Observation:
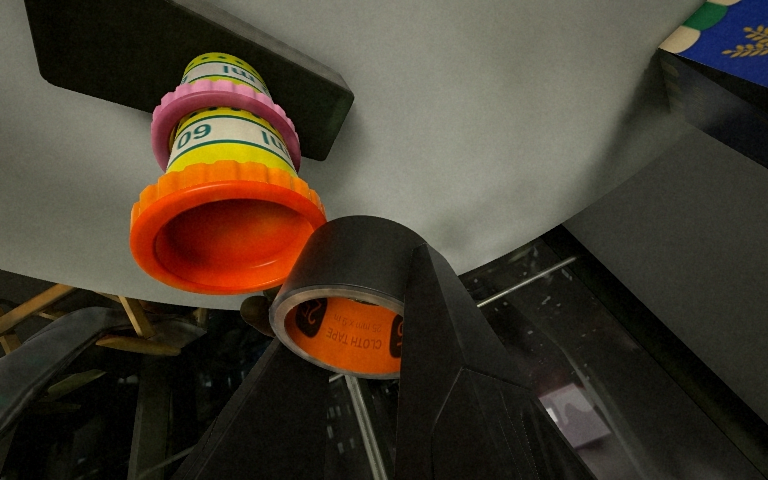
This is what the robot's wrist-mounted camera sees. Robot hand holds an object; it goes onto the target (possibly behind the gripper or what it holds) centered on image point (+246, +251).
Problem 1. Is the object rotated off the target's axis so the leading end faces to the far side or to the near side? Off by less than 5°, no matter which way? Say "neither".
Far side
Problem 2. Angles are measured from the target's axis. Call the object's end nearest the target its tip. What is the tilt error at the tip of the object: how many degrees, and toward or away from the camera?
13° away from the camera
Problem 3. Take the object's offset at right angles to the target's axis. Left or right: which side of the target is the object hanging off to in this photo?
right
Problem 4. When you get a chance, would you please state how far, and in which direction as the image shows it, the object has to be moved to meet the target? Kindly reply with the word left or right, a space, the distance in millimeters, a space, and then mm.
left 35 mm
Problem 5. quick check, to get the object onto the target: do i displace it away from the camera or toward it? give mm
toward the camera, 10 mm
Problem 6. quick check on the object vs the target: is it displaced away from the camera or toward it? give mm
away from the camera, 10 mm
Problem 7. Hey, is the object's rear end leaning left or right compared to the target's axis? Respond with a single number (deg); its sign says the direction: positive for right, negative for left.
-30
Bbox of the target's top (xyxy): [129, 185, 329, 296]
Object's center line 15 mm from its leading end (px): (361, 309)
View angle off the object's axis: 49°
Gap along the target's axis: 12 mm
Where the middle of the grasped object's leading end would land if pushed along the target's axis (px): (358, 243)
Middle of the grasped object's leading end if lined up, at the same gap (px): (249, 288)
